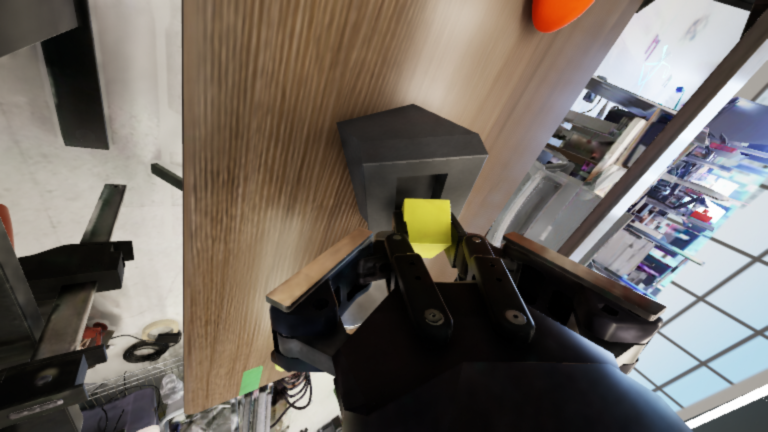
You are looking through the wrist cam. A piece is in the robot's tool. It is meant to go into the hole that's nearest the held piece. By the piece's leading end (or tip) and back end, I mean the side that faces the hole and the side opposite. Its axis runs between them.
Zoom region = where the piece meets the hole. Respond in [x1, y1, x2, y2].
[350, 130, 490, 270]
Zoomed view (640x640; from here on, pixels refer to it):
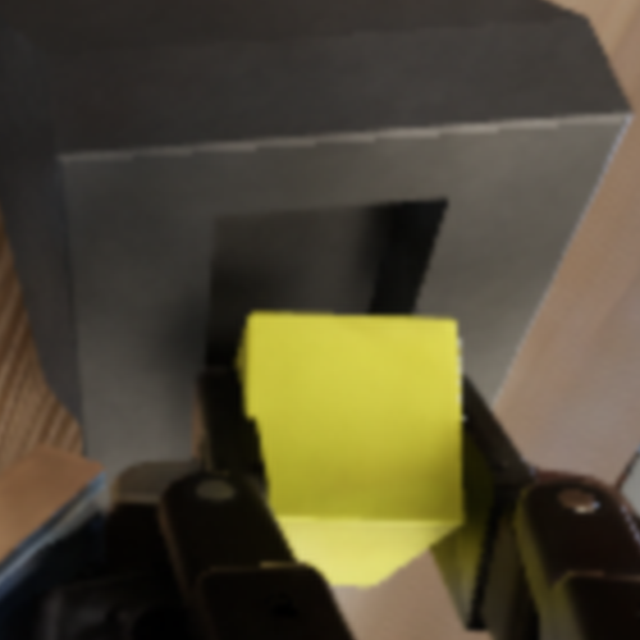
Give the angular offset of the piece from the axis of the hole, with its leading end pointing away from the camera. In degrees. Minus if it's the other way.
-13
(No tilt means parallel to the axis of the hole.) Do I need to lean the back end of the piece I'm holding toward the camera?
Yes.
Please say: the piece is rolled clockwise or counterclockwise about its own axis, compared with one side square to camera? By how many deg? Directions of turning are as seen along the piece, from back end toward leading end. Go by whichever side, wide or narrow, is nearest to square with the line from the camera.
Clockwise, 9 deg
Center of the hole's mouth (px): (307, 338)
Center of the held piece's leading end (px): (319, 380)
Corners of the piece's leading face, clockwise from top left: (247, 309), (457, 315), (371, 433), (216, 428)
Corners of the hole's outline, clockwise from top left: (215, 216), (450, 197), (375, 428), (197, 445)
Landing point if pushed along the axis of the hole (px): (307, 331)
